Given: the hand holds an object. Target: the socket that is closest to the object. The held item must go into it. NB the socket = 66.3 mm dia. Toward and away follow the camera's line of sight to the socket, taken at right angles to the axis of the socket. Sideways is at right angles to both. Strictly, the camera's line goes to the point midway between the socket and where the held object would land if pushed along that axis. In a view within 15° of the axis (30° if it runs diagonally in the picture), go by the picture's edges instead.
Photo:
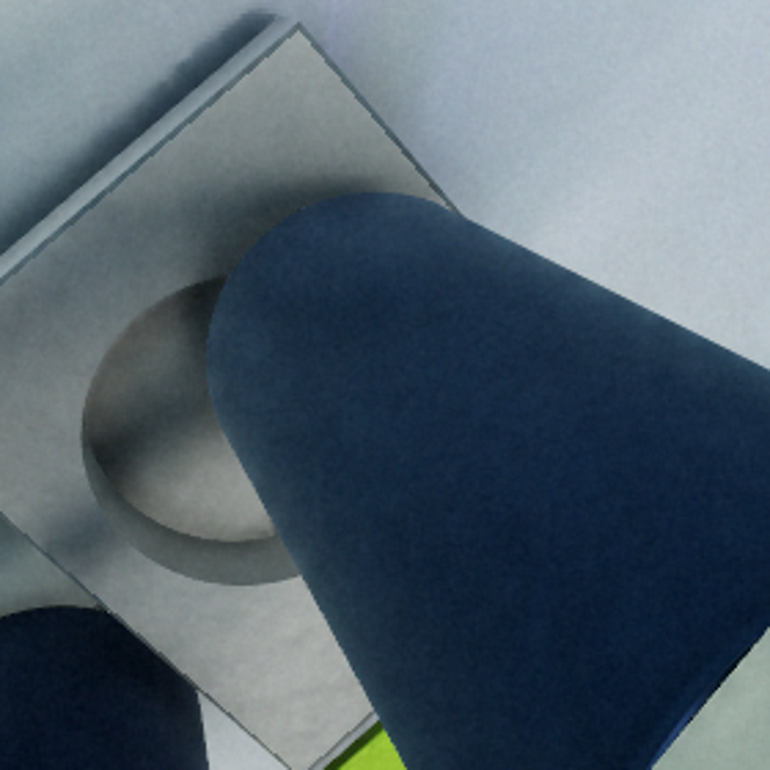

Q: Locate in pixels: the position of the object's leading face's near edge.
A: (303, 207)
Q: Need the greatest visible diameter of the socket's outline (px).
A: 335
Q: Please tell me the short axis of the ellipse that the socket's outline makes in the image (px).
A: 309
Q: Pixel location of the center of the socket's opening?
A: (253, 433)
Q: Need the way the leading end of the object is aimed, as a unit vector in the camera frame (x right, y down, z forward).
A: [-0.38, -0.25, 0.89]
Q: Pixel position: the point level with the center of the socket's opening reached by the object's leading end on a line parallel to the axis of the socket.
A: (357, 333)
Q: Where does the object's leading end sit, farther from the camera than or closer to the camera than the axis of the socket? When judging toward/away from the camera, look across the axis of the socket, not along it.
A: Closer
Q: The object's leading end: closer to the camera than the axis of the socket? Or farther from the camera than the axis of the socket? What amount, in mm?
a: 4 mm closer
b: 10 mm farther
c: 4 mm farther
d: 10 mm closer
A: d
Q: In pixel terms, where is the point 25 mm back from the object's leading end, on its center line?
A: (405, 385)
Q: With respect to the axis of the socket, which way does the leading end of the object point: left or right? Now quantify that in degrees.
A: 4° left
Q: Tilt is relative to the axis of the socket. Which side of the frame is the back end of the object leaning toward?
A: Right
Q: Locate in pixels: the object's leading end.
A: (371, 353)
